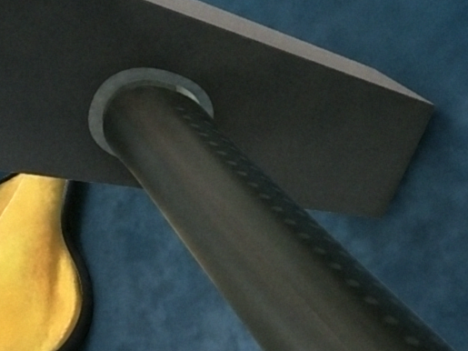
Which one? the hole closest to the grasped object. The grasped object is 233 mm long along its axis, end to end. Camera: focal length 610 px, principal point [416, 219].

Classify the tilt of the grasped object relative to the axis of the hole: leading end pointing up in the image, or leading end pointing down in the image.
Down
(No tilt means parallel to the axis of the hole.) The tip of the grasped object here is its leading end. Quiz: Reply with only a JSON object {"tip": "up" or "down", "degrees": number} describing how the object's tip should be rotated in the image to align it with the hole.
{"tip": "up", "degrees": 3}
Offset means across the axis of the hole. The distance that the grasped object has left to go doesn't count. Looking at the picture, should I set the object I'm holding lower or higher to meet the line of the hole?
lower
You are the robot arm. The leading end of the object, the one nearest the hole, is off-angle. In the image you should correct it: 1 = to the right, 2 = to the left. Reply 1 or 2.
2
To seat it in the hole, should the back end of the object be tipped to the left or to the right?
right
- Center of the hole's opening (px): [154, 118]
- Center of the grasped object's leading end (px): [153, 123]
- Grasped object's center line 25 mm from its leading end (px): [192, 166]
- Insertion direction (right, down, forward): [-0.63, -0.50, 0.60]
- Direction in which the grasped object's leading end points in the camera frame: [-0.60, -0.46, 0.65]
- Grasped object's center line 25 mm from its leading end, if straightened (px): [197, 170]
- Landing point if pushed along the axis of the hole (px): [141, 109]
